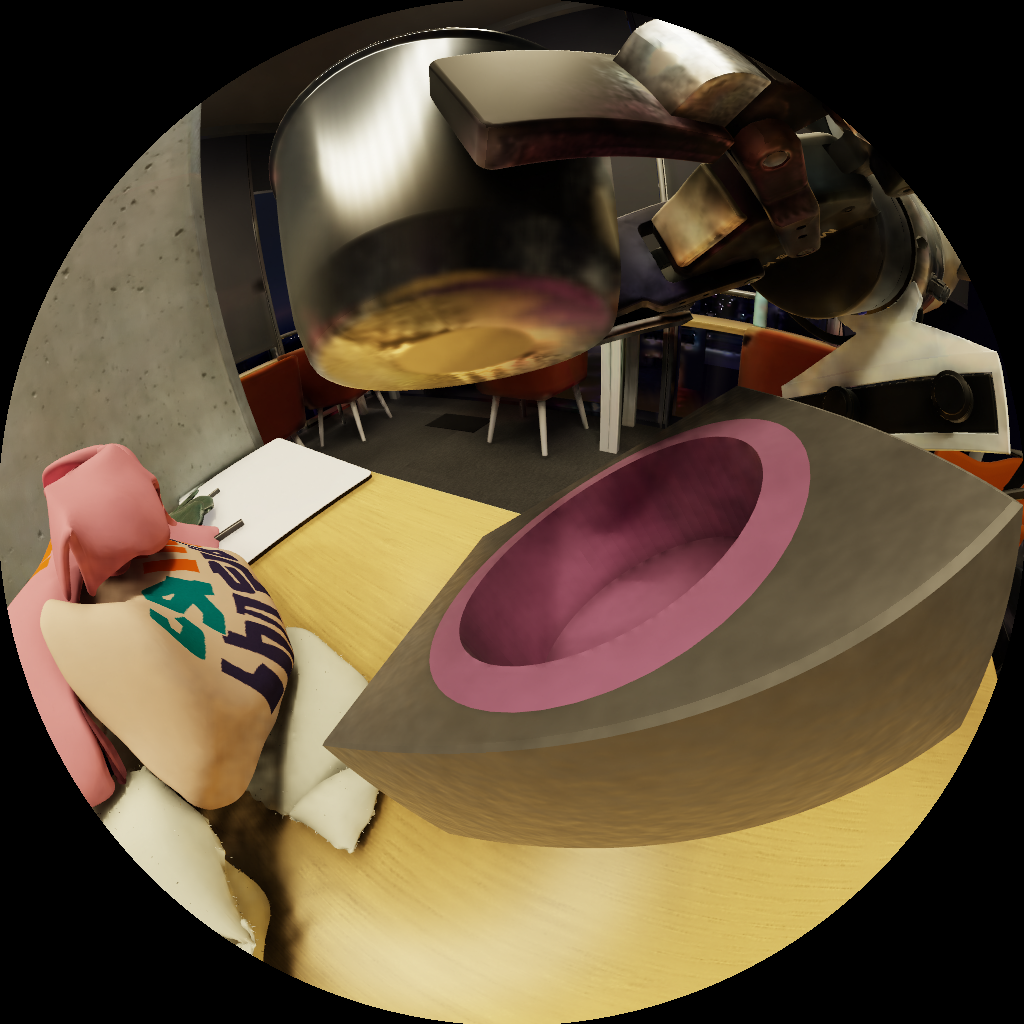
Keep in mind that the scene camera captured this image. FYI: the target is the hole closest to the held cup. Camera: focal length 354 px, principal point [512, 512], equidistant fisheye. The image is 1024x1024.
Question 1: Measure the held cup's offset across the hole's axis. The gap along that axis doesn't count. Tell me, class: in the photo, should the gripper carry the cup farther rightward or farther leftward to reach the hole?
It should carry it farther rightward.
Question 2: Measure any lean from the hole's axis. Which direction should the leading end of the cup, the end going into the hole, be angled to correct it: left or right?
right
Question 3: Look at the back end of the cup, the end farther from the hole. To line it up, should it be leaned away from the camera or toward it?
Toward it
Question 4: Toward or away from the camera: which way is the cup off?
Toward the camera
